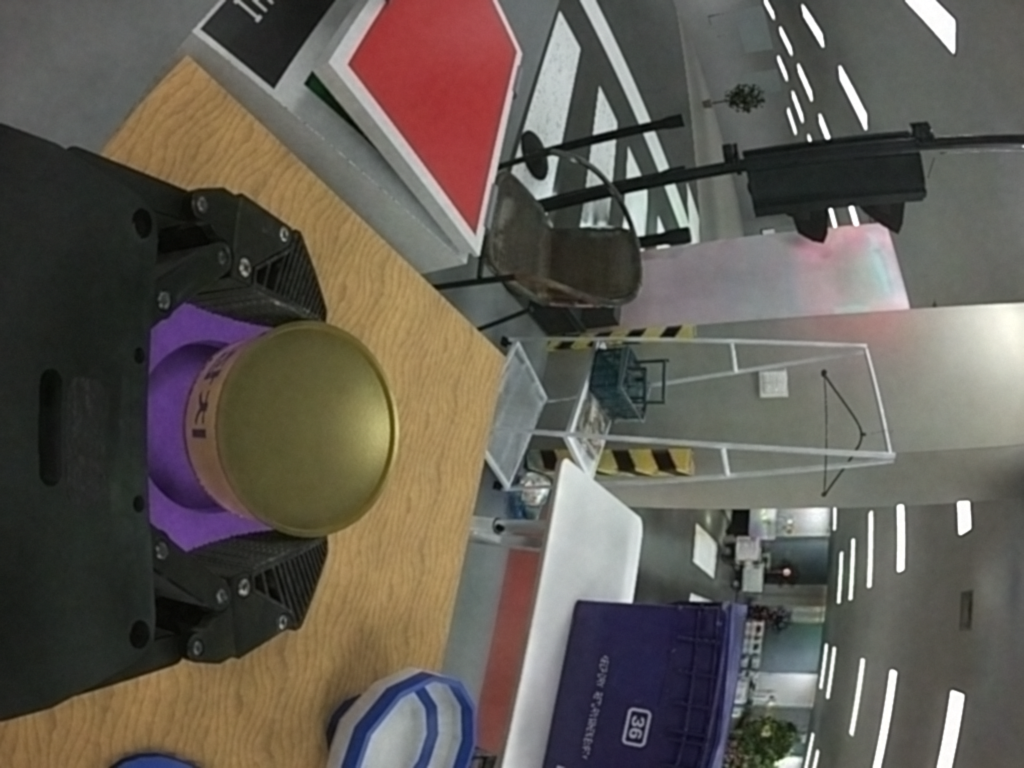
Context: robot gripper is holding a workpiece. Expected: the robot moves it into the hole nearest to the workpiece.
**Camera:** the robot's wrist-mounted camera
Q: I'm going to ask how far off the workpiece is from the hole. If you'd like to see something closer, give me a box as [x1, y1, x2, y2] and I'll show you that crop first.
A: [40, 270, 430, 660]
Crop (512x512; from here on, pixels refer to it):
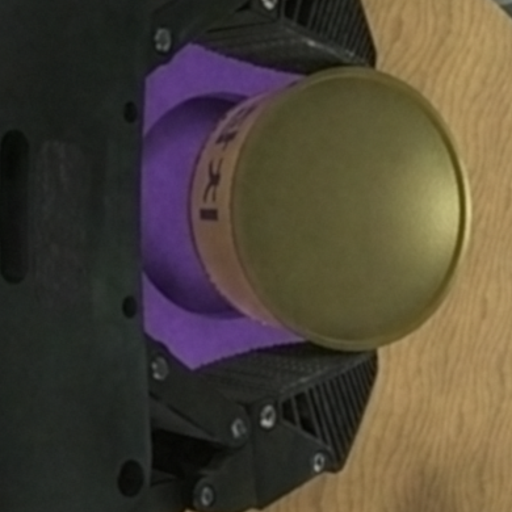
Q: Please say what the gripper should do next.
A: Tilt the workpiece's back end 5 deg away from the viewer, pivoting on its leading end. Shift the workpiece 8.6 mm toward the viewer. Then guide it straight in.
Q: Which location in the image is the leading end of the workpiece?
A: (298, 208)
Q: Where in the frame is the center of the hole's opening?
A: (228, 206)
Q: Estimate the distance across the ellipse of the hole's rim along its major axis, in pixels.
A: 228 px
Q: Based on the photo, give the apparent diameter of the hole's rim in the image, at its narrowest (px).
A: 193 px
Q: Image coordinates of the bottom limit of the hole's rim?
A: (230, 319)
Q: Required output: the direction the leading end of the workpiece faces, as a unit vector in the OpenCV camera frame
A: [-0.81, 0.07, 0.59]
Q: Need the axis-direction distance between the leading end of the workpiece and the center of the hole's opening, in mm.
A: 34.1 mm
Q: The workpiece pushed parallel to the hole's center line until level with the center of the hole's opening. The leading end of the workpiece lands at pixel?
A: (249, 207)
